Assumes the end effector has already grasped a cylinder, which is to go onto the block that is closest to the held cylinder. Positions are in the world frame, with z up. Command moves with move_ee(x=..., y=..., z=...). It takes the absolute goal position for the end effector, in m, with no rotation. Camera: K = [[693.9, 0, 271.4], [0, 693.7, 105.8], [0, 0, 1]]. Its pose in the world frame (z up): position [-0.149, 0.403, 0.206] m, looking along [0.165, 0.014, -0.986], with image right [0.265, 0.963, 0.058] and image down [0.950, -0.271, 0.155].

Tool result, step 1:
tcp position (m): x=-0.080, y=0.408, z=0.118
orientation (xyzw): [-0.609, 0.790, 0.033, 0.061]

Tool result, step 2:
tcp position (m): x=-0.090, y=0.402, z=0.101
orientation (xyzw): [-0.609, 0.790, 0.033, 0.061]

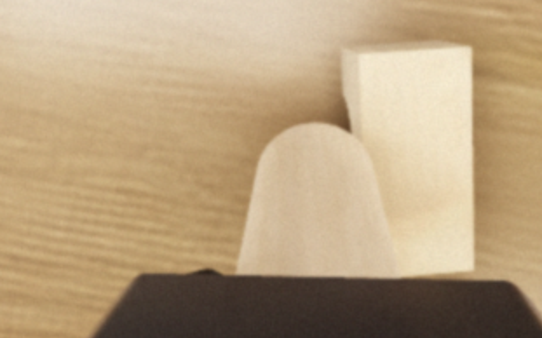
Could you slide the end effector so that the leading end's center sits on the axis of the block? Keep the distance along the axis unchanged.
move_ee(x=-0.084, y=0.430, z=0.101)
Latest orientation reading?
[-0.609, 0.790, 0.033, 0.061]
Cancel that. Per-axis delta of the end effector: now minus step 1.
x=-0.010, y=-0.006, z=-0.017
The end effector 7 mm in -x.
move_ee(x=-0.097, y=0.402, z=0.101)
